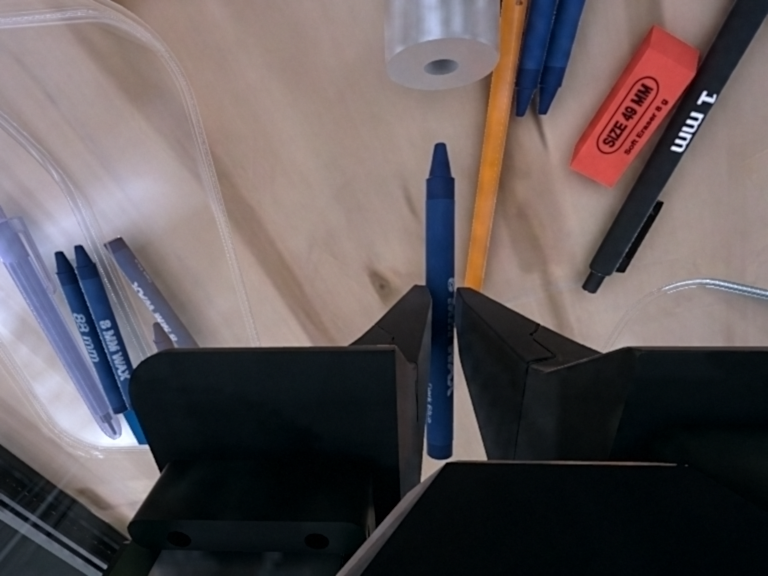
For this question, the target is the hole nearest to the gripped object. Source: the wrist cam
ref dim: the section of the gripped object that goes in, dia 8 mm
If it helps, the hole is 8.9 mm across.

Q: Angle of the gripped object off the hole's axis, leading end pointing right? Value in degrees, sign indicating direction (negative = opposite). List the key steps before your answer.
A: Leading end at (440, 143)
50 mm back along its center line: (439, 326)
If it were straight, that would be at (441, 327)
The difference has a component of 1.8 px left
At about 3.58 px/mm, that's 1.8 / 3.58 = 0.5 mm
Its rear end leans asin(0.5 / 50) = 1° that way, so its leading end points right
=> +1
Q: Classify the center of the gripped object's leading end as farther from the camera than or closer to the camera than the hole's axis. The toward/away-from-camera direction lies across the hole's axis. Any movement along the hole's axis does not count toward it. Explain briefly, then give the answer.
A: Leading end at (440, 143), hole at (441, 67)
Gap along the axis ≈ 18.4 mm
Pushed straight in, it lands at (439, 70)
Its miss has a component of 2.8 px farther from the camera
Scale that way ≈ 1.75 px/mm
Offset = 2.8 / 1.75 = 1.6 mm
=> Farther
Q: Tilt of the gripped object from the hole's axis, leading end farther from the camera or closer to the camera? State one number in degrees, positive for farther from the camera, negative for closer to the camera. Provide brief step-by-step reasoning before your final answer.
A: Leading end at (440, 143)
50 mm back along its center line: (439, 326)
If it were straight, that would be at (441, 327)
The difference has a component of 0.7 px farther from the camera
At about 0.75 px/mm, that's 0.7 / 0.75 = 0.9 mm
Its rear end leans asin(0.9 / 50) = 1° that way, so its leading end points closer to the camera
=> -1
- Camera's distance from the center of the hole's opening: 11.4 cm
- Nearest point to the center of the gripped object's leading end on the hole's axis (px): (441, 141)
